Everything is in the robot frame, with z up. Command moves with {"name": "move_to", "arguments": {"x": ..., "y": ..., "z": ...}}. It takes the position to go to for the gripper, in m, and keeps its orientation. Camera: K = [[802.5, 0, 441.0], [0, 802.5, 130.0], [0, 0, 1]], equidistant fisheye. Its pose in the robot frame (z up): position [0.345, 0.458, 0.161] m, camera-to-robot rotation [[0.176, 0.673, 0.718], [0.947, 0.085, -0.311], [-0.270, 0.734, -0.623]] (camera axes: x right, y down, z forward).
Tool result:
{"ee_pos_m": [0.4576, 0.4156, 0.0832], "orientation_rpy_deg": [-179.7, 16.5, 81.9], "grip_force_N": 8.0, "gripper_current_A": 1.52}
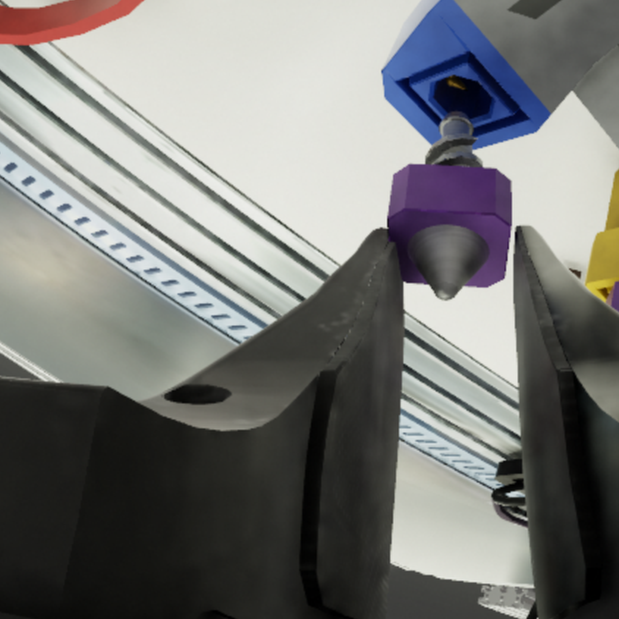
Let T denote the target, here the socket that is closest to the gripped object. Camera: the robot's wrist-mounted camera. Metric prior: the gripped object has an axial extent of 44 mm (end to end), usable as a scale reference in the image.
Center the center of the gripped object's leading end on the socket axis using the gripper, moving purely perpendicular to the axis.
{"name": "move_to", "arguments": {"x": 0.4538, "y": 0.4167, "z": 0.0832}}
